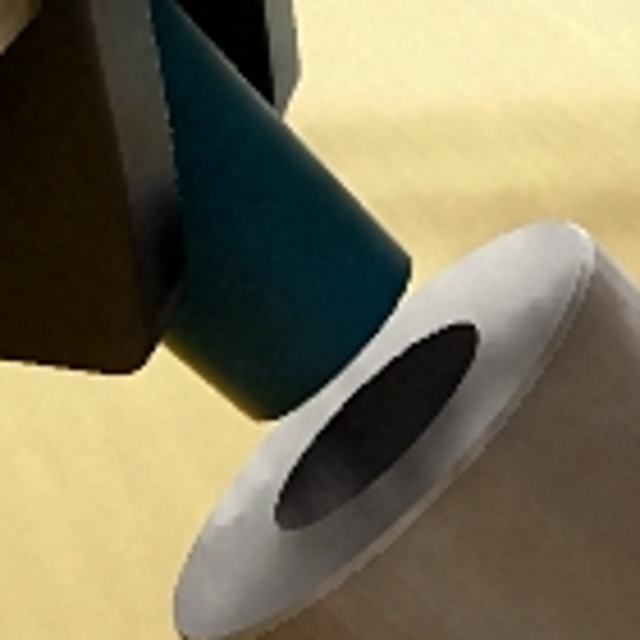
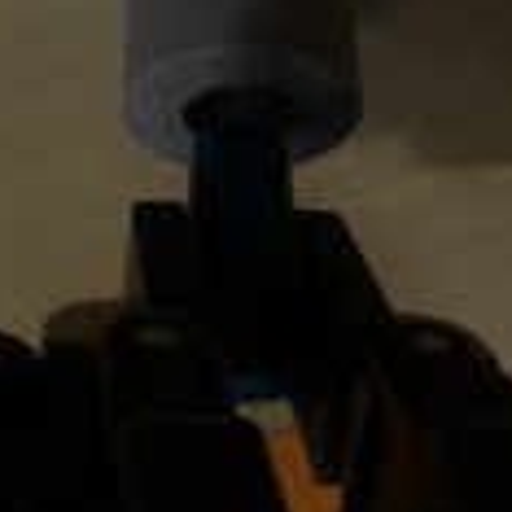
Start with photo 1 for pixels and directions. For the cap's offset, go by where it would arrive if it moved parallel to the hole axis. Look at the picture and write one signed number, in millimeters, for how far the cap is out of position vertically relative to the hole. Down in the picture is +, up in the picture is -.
-2 mm

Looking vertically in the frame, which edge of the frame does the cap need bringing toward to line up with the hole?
The bottom edge

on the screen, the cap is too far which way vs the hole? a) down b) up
b
